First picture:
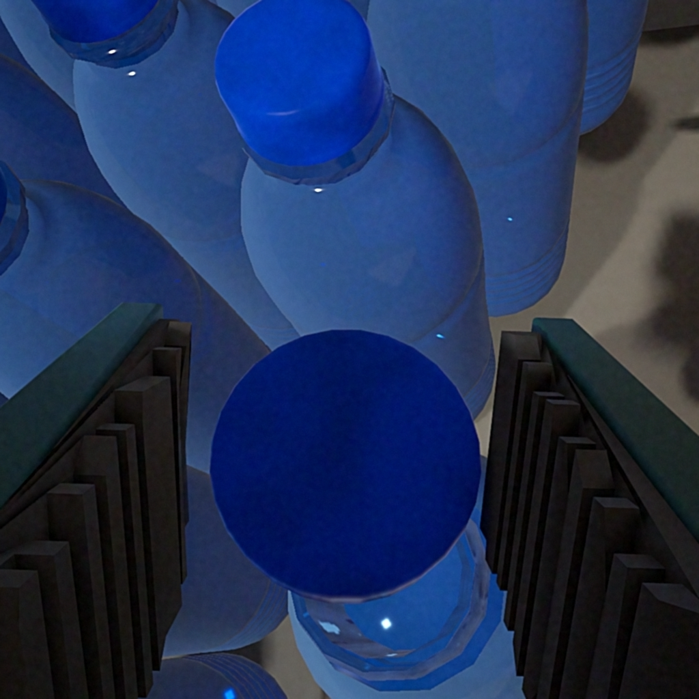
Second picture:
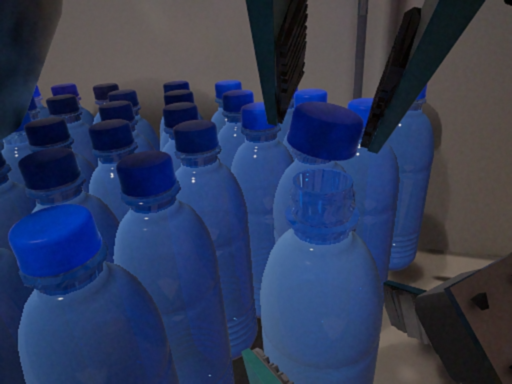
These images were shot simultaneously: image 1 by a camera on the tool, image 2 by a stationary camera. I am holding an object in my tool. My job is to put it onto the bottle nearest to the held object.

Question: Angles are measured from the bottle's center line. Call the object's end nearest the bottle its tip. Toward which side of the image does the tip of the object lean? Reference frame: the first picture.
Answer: Left
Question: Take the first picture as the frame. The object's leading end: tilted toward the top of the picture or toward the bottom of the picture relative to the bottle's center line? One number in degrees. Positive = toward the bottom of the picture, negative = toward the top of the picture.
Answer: -0.7
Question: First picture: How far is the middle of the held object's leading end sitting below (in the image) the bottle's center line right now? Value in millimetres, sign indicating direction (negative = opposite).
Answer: -10
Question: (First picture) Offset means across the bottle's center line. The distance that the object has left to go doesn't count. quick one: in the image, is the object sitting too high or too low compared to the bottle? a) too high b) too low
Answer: a
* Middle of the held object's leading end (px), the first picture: (344, 474)
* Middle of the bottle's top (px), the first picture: (378, 569)
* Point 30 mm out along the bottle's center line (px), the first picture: (321, 551)
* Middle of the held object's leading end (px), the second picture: (321, 144)
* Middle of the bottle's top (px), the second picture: (322, 179)
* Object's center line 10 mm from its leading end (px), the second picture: (327, 121)
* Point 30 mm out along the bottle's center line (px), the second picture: (324, 105)
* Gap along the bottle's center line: 11 mm
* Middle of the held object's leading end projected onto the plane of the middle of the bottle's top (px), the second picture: (320, 169)
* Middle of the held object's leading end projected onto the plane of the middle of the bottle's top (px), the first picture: (363, 489)
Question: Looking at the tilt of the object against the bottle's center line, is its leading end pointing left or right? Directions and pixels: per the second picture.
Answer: Left
